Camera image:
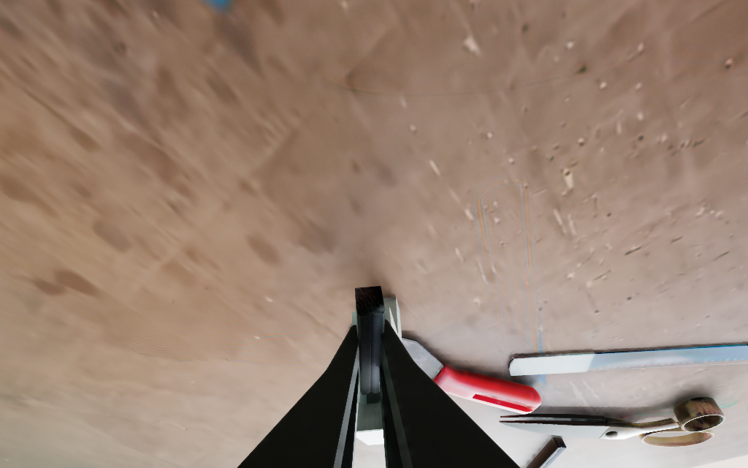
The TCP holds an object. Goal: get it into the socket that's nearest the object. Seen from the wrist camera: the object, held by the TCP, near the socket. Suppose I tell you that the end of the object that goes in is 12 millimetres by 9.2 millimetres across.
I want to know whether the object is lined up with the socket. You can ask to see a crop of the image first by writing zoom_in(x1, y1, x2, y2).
zoom_in(310, 320, 420, 430)
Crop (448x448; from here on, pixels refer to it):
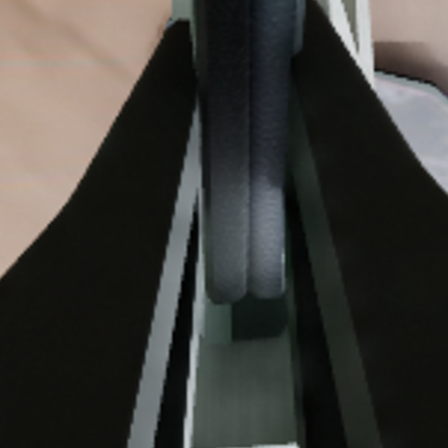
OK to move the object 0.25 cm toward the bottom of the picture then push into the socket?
Not yet. Tilt the object's tail end 12 degrees to the left and 7 degrees toward the bottom of the picture, pivoting on its leading end. Roll it 5 degrees clockwise, as seen from its tail end. Then make that move, and slide it straight in.
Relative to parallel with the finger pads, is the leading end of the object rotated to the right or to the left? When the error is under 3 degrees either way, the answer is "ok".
ok
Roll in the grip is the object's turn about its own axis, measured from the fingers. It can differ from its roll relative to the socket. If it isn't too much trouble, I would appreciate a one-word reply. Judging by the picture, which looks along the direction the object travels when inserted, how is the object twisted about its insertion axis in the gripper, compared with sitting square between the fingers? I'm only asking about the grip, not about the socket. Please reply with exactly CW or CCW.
CCW
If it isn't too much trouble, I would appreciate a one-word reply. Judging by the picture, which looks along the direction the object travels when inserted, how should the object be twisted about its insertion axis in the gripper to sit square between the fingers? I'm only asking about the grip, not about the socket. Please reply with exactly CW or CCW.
CW
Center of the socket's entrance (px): (241, 275)
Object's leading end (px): (242, 245)
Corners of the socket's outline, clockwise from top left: (198, 218), (282, 209), (288, 336), (198, 345)
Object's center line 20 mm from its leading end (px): (243, 157)
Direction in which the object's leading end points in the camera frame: [-0.02, 0.79, 0.62]
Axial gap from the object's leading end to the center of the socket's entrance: 0.18 cm
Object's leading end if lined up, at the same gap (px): (238, 270)
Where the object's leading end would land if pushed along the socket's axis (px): (245, 250)
